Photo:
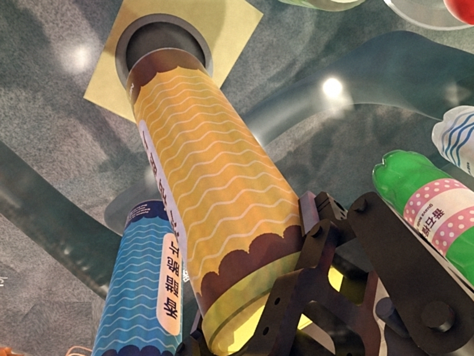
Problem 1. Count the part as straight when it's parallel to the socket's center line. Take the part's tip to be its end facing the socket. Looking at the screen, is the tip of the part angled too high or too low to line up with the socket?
Too high
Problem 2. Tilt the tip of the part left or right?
Right
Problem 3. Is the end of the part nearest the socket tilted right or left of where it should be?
left
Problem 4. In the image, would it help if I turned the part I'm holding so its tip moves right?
Yes
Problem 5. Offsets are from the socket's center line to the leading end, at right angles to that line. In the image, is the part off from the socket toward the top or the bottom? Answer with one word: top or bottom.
bottom
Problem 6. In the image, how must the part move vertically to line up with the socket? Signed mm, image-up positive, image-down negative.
+13 mm
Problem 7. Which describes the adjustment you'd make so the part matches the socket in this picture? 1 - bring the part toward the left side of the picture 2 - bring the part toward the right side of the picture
1
